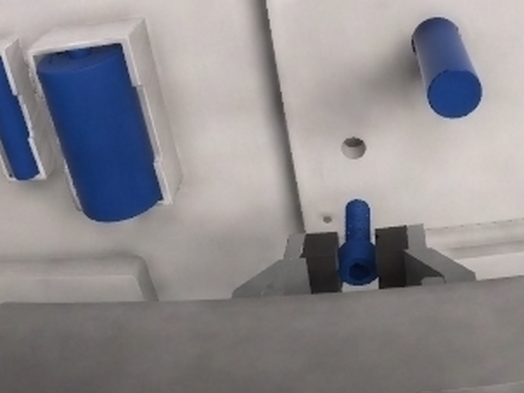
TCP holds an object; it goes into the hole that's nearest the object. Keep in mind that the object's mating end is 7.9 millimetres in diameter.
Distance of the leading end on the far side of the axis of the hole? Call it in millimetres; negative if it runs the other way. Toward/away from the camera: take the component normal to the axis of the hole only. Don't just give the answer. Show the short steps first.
Leading end at (357, 208), hole at (353, 148)
Gap along the axis ≈ 32.8 mm
Pushed straight in, it lands at (356, 156)
Its miss has a component of 8.1 px away from the camera
Scale that way ≈ 2.41 px/mm
Offset = 8.1 / 2.41 = 3.4 mm
=> 3.4
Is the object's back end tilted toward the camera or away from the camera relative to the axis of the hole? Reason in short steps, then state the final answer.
If it were straight, the object would be seen about 35° from end-on
It's seen about 42° from end-on
Its back end leans 42 - 35 = 7° away from the camera, so its leading end points toward the camera
=> Away
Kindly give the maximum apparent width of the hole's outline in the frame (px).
25 px
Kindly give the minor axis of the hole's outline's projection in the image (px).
21 px
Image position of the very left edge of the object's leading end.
(345, 208)
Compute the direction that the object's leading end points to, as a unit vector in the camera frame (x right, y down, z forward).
[0.00, -0.57, 0.82]
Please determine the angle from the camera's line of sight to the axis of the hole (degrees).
30°
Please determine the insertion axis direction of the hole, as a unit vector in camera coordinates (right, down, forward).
[0.01, -0.46, 0.89]
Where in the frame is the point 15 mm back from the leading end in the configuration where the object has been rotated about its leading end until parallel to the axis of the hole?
(357, 236)
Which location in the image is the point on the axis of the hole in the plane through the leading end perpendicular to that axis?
(353, 199)
